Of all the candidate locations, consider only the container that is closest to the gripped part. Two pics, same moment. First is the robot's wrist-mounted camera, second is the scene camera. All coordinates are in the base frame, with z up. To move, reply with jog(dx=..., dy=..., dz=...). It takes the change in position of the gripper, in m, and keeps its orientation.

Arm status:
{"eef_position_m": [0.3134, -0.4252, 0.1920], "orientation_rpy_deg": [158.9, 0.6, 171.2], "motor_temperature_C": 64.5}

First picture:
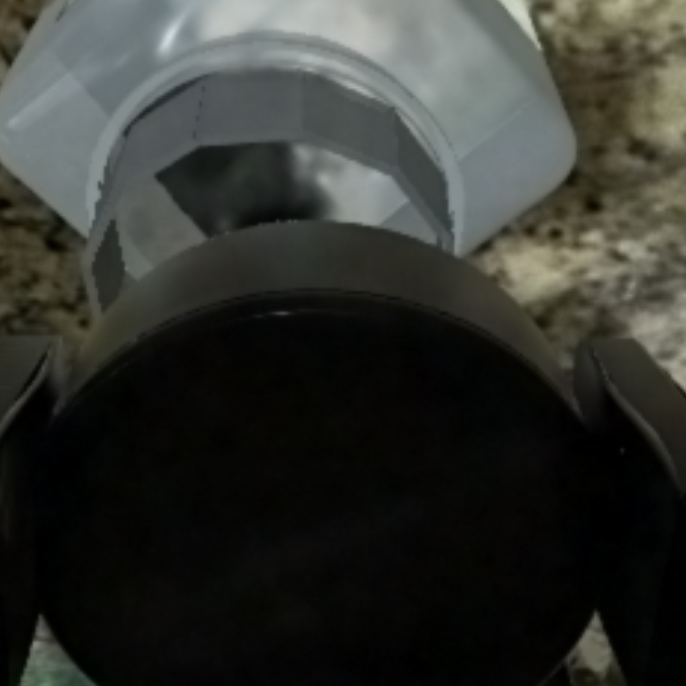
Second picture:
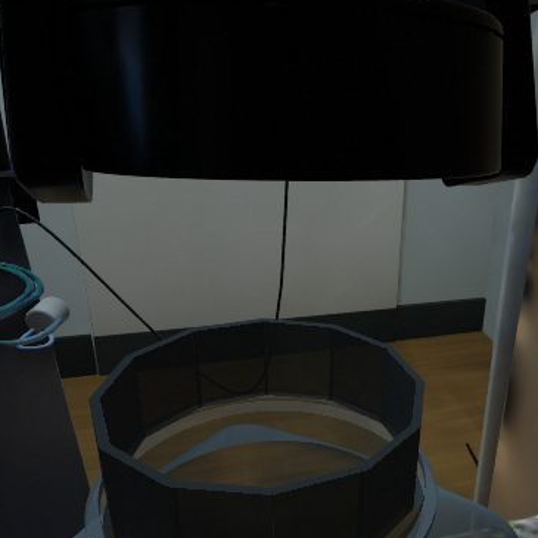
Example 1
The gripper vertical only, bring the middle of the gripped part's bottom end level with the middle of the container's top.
jog(dx=0.0000, dy=0.0000, dz=-0.0333)
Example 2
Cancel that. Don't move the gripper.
jog(dx=0.0000, dy=0.0000, dz=0.0000)
